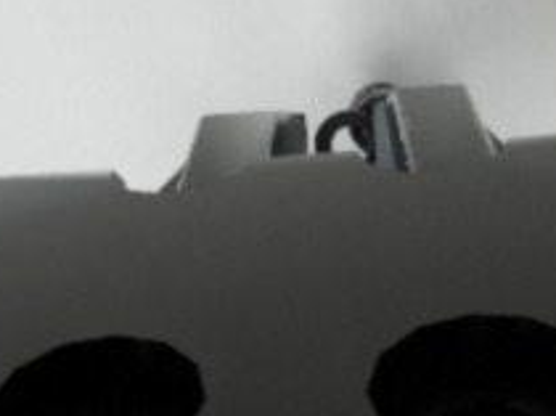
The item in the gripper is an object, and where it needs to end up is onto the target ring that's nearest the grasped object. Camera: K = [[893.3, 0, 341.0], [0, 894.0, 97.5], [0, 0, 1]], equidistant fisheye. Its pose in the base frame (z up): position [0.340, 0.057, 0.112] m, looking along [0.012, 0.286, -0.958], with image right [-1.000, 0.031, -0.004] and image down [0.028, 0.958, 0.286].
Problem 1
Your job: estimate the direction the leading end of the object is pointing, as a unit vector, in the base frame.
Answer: [-0.02, 0.28, -0.96]
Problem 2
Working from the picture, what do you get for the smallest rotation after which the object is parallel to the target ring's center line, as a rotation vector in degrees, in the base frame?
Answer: [-16, -1, 0]
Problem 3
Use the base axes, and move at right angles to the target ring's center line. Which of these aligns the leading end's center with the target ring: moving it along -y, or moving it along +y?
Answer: -y
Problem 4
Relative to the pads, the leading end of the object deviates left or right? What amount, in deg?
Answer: Hard to tell from this view: probably between 10.0° left and 28.0° right. I'd look again from closer, or from another side.
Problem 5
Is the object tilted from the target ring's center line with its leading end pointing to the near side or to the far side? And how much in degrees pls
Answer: Unclear from this view: somewhere between 1.0° to the far side and 29.0° to the far side. A closer look or another angle would help.
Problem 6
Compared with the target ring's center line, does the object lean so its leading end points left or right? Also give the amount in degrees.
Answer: Can't tell exactly from this view: somewhere between 17.0° left and 11.0° right. A closer look or another angle would help.
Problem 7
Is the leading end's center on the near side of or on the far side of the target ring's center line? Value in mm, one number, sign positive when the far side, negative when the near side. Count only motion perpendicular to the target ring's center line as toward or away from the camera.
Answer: 1
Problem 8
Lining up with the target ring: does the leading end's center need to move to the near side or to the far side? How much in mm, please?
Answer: 1 mm to the near side
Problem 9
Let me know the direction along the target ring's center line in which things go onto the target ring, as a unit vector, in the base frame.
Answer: [0.00, 0.00, -1.00]
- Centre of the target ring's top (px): (386, 128)
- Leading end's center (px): (350, 145)
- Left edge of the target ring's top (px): (351, 131)
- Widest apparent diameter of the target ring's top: 70 px
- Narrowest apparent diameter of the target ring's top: 66 px
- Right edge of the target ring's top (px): (421, 125)
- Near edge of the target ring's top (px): (383, 94)
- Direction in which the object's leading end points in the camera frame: [0.03, 0.00, 1.00]
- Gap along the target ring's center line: 3 mm
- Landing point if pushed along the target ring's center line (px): (350, 137)
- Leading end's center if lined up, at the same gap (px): (387, 136)
